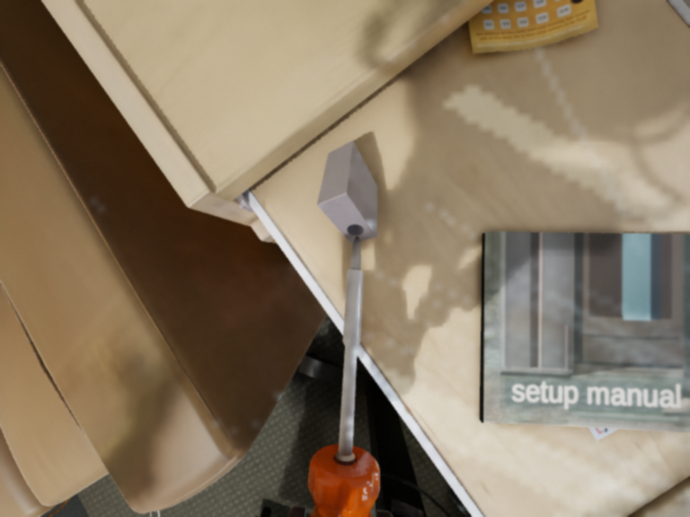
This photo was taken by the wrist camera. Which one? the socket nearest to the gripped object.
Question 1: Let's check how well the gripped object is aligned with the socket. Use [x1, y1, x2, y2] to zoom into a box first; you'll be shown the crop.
[310, 190, 410, 290]
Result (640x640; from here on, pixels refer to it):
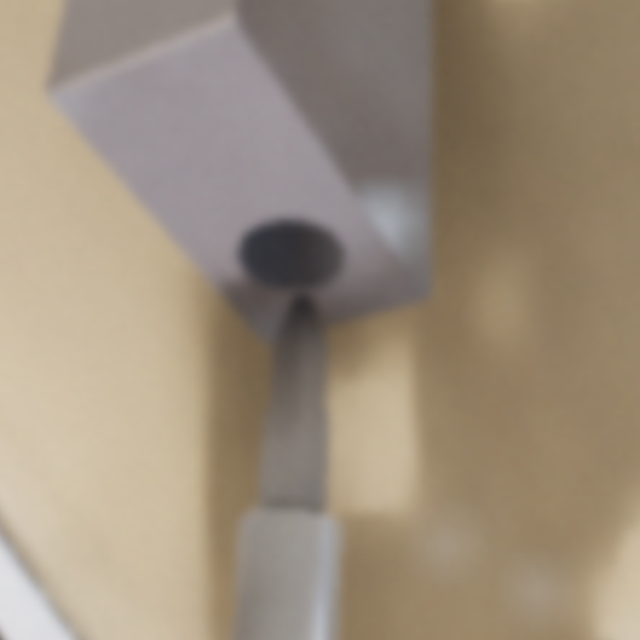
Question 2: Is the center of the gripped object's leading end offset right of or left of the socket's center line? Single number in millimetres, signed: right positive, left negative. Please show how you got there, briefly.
Leading end at [303, 298], socket at [291, 256]
Gap along the axis ≈ 1.5 mm
Pushed straight in, it lands at [304, 286]
Its miss has a component of 14.7 px right
Scale that way ≈ 10.79 px/mm
Offset = 14.7 / 10.79 = 1.4 mm
Answer: +1.4
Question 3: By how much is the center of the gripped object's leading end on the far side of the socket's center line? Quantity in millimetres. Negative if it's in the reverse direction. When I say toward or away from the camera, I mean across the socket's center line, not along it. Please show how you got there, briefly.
Leading end at [303, 298], socket at [291, 256]
Gap along the axis ≈ 1.5 mm
Pushed straight in, it lands at [304, 286]
Its miss has a component of 29.4 px farther from the camera
Scale that way ≈ 6.91 px/mm
Offset = 29.4 / 6.91 = 4.3 mm
Answer: +4.3
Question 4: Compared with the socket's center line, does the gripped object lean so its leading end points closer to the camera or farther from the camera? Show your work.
If it were straight, the gripped object would be seen about 52° from end-on
It's seen about 64° from end-on
Its back end leans 64 - 52 = 12° farther from the camera, so its leading end points closer to the camera
Answer: closer
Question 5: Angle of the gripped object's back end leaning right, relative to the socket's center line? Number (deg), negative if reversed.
+1
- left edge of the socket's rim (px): [237, 252]
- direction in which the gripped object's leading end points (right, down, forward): [0.07, -0.94, 0.34]
